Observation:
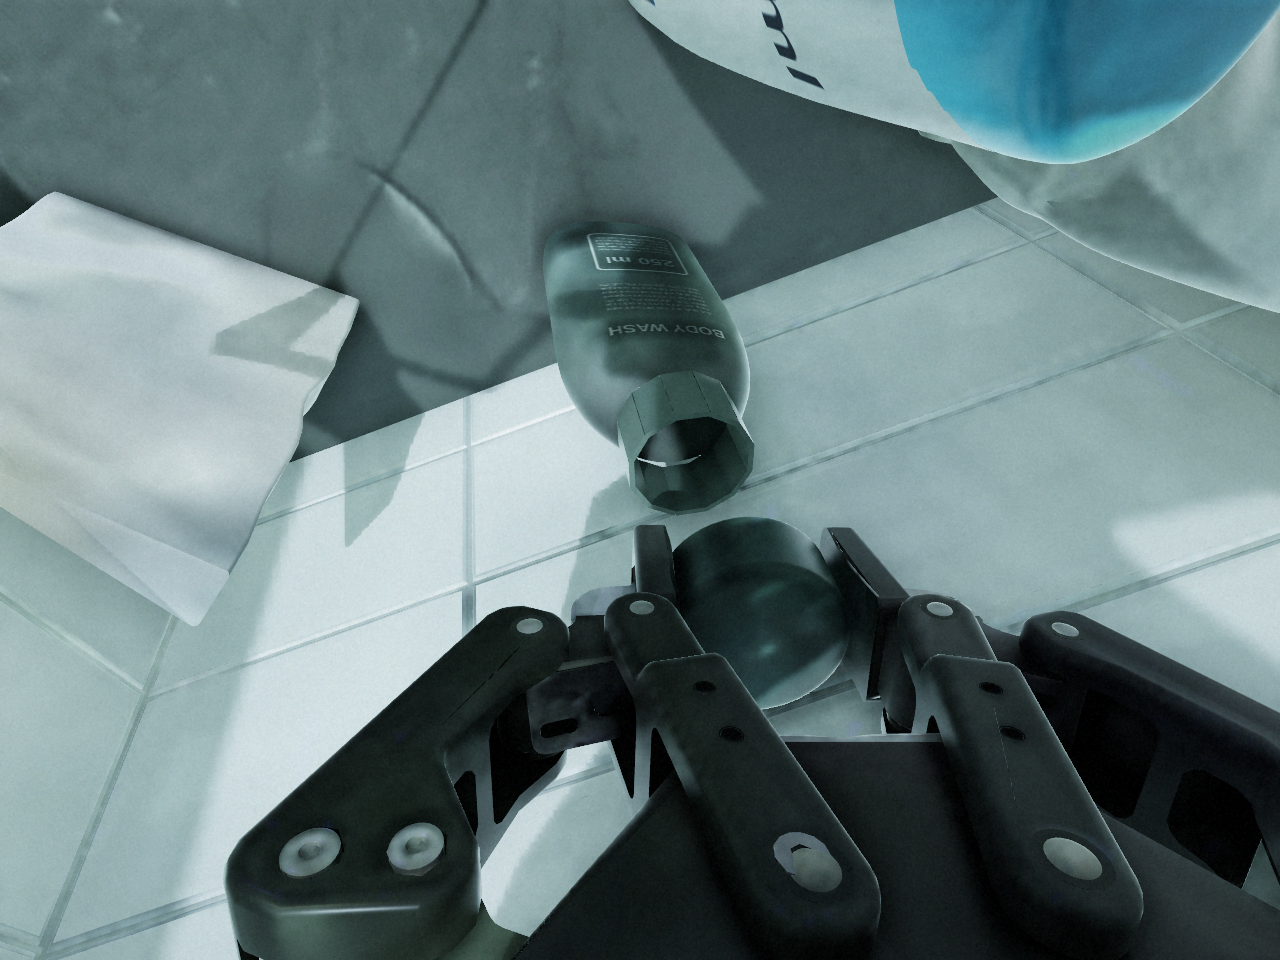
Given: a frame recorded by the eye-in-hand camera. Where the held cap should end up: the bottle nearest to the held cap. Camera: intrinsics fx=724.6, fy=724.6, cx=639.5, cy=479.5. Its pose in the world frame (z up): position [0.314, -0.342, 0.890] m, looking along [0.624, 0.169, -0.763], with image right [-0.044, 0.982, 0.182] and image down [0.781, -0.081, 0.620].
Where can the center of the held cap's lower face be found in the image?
[742, 581]
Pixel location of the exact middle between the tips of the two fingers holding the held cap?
[738, 562]
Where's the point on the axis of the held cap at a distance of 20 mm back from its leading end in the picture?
[759, 635]
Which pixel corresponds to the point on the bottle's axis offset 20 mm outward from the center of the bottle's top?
[712, 518]
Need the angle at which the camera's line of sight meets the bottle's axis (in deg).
41 degrees
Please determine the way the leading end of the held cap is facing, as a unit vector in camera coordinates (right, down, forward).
[-0.04, -0.41, 0.91]
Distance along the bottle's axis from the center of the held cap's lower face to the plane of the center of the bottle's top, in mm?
31.7 mm
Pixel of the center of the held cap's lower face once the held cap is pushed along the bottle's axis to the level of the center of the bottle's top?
[707, 494]
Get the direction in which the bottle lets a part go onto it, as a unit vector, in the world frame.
[0.00, 0.00, -1.00]
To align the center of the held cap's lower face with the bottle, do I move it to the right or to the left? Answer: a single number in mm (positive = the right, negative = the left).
-1.0
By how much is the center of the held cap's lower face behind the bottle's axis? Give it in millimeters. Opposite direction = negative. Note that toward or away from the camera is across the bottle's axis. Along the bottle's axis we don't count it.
10.9
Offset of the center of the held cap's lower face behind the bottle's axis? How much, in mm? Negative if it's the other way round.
10.9
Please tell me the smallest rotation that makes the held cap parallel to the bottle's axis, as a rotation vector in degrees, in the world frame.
[-8, 14, 0]
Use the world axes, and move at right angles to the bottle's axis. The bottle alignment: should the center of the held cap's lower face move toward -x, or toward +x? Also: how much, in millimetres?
-x, 9.7 mm
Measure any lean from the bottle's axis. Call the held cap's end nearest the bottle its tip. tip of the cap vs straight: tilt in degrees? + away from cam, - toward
+17°
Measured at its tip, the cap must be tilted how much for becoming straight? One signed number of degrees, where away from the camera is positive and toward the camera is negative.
-17°
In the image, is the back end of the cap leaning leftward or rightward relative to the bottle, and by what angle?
Leftward, 2°
